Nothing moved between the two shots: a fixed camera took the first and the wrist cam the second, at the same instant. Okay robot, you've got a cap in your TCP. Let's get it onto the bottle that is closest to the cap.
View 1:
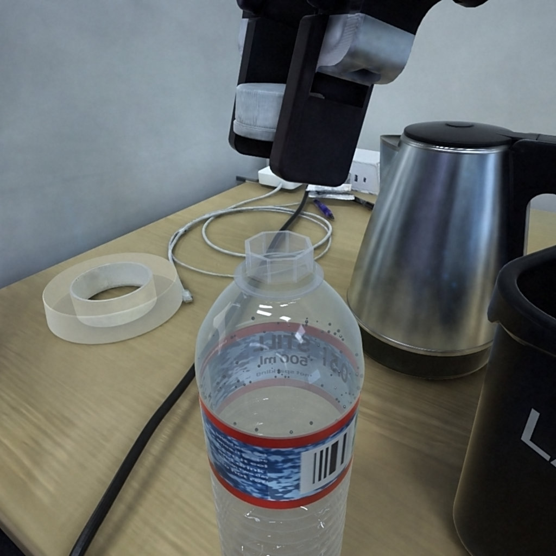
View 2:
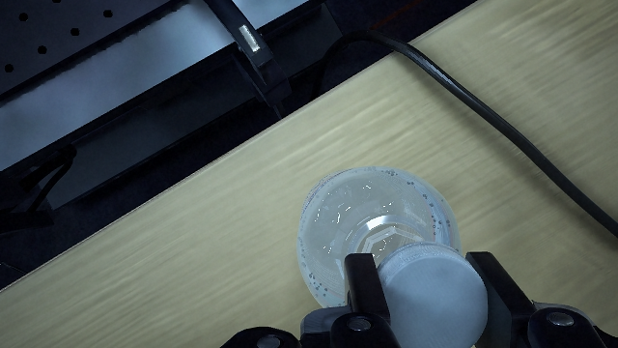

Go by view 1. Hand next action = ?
Swing the cap's rear end 4 degrees left, pivoting on its leading end. Move the cap 1.6 mm left and 2.5 mm towards the camera. Then guide it straight on.
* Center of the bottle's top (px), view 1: (278, 244)
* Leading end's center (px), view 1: (283, 133)
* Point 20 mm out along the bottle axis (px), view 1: (277, 185)
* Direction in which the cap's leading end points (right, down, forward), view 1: [-0.06, 0.88, 0.48]
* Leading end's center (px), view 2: (423, 295)
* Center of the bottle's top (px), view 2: (397, 265)
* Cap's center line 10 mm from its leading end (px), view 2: (432, 306)
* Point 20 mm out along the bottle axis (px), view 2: (408, 276)
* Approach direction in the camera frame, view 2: [-0.01, 0.00, 1.00]
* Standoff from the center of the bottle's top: 34.7 mm
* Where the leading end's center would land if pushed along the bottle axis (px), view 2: (402, 273)
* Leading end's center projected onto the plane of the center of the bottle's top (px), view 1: (283, 241)
